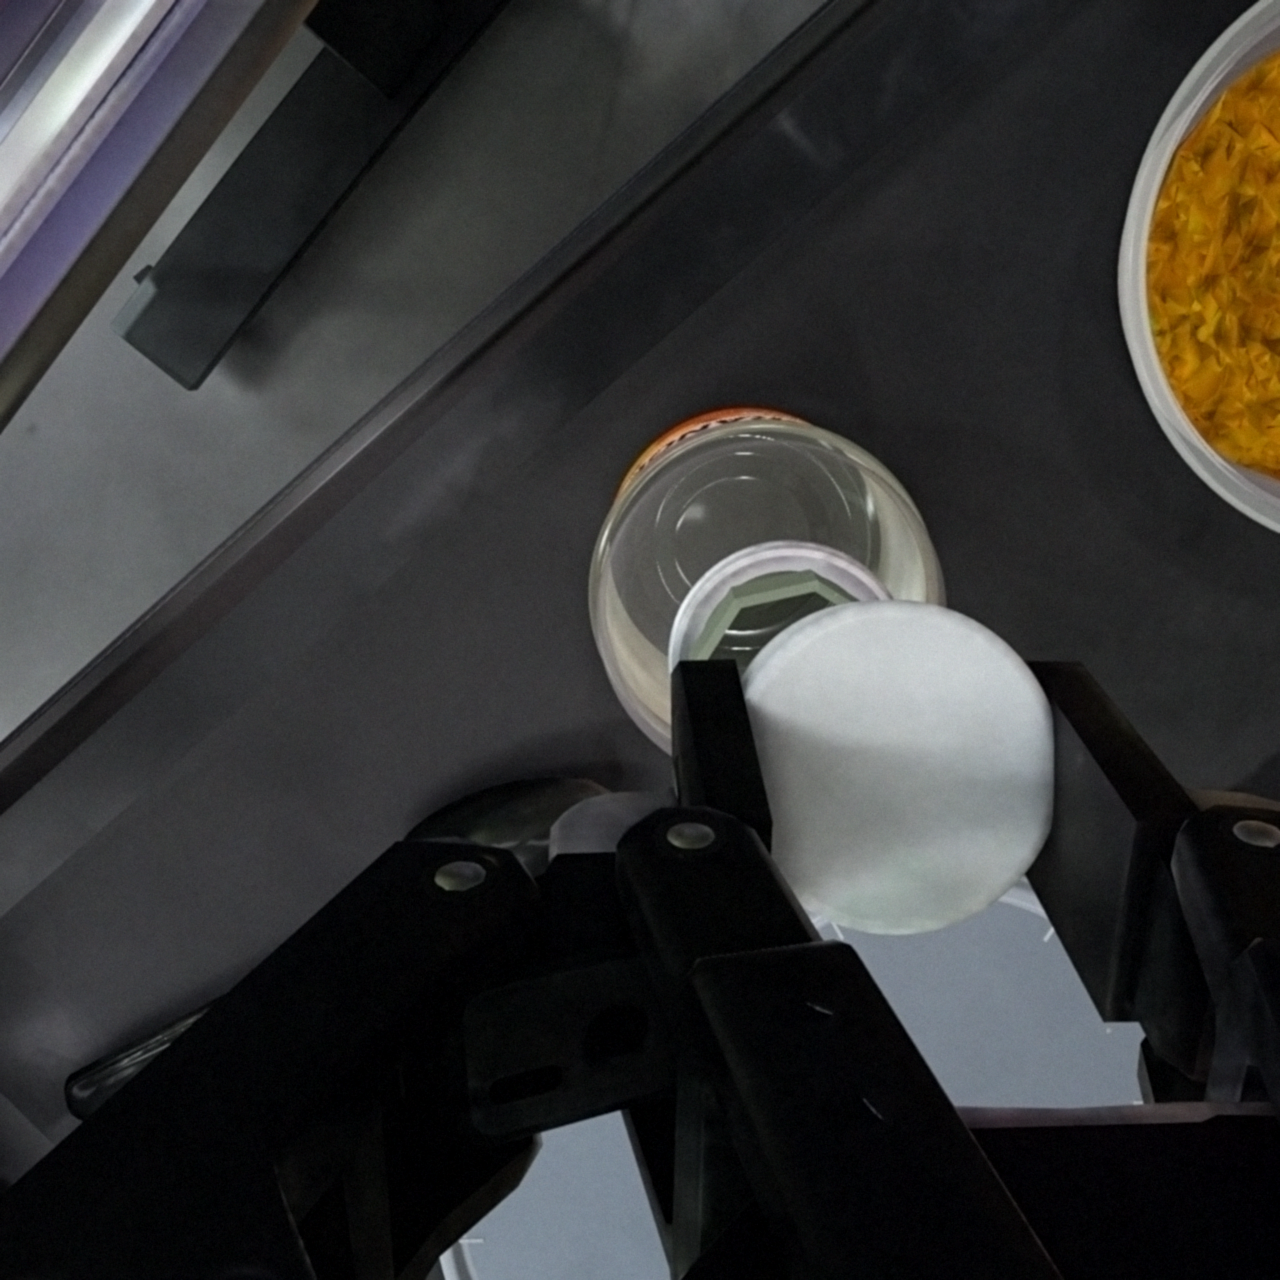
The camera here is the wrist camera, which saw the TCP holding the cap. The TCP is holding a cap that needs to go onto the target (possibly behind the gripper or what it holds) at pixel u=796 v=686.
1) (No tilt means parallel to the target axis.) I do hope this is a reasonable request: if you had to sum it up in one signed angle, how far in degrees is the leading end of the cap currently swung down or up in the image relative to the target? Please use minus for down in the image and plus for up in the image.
-12.2°
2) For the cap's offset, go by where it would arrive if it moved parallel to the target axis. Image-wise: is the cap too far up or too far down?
Too far up
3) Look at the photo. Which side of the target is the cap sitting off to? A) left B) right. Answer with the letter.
B
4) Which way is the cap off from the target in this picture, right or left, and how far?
Right, 5.2 mm
